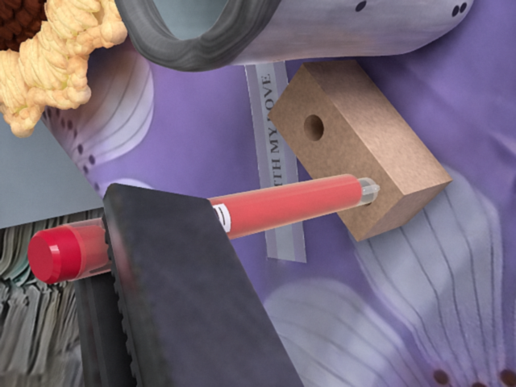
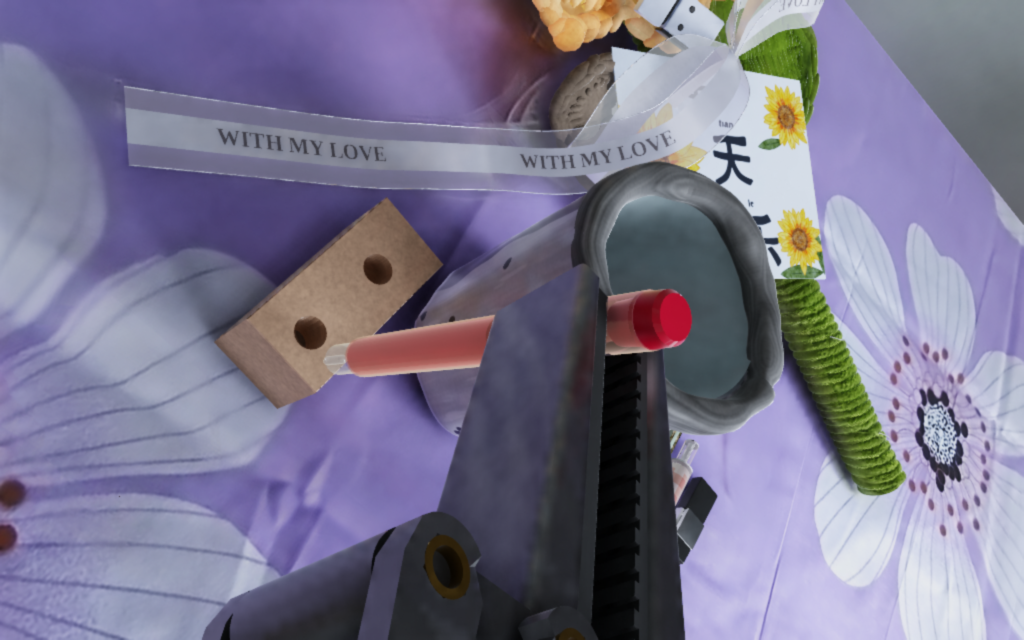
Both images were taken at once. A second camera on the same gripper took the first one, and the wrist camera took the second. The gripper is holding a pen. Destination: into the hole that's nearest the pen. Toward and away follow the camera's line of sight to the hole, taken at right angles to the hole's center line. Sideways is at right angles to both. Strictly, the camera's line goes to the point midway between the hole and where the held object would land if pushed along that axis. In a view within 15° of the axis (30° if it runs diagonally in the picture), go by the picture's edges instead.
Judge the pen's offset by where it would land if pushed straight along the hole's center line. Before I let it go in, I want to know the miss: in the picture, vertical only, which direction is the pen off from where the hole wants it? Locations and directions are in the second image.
Down
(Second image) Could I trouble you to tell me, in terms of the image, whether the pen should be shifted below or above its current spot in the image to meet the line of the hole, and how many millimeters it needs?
Above, 8.9 mm
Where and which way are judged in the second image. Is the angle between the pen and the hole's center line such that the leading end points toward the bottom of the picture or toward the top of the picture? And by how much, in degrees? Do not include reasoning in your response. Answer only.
up, 8 deg
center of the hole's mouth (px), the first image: (362, 193)
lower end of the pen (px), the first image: (378, 187)
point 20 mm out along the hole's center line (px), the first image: (323, 204)
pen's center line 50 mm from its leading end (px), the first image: (286, 208)
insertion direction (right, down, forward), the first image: [0.72, -0.17, 0.67]
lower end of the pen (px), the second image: (325, 361)
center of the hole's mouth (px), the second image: (310, 332)
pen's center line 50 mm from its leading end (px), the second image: (426, 348)
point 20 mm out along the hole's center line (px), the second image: (340, 315)
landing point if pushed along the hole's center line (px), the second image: (322, 362)
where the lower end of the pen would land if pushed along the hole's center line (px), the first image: (382, 186)
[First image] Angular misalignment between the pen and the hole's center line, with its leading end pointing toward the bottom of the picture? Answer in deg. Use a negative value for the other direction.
1
